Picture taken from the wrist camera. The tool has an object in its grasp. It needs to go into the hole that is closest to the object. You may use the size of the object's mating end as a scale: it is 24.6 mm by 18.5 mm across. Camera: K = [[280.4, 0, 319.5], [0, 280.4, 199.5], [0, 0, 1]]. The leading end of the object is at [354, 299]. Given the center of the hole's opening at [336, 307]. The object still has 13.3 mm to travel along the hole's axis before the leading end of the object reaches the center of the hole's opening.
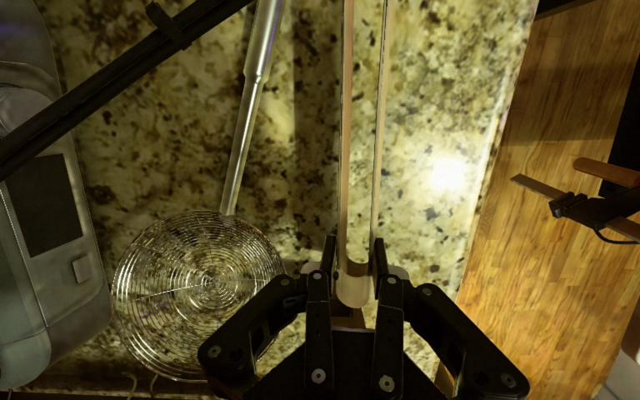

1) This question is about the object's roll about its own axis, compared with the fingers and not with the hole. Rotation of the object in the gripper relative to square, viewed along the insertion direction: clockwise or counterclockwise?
Clockwise
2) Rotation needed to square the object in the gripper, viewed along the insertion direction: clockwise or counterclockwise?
Counterclockwise
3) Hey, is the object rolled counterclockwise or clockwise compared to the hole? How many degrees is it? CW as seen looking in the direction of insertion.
Clockwise, 20 deg
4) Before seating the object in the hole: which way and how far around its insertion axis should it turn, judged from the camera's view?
counterclockwise 20°
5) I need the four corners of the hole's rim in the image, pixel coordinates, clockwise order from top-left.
[319, 298], [350, 299], [354, 317], [320, 316]
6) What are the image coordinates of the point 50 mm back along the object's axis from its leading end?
[357, 240]
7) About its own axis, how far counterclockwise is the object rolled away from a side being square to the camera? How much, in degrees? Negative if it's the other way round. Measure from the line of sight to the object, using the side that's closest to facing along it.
-11
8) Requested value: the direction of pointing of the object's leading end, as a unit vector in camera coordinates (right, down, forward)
[0.00, 0.94, 0.34]
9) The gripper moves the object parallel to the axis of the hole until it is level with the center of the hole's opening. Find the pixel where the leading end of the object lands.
[352, 313]
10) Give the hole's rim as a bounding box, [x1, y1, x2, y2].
[319, 298, 354, 317]
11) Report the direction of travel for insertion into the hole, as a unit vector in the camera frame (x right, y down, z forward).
[-0.06, 0.94, 0.35]
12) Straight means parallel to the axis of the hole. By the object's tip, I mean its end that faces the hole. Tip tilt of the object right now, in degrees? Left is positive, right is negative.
-4°
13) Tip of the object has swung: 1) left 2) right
2
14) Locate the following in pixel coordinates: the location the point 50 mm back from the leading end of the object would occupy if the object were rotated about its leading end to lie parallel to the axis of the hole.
[361, 240]
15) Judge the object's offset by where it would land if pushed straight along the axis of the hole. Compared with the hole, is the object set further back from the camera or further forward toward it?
Further forward
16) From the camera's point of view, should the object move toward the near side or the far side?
Toward the far side.
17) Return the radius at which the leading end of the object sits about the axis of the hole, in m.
0.0137 m
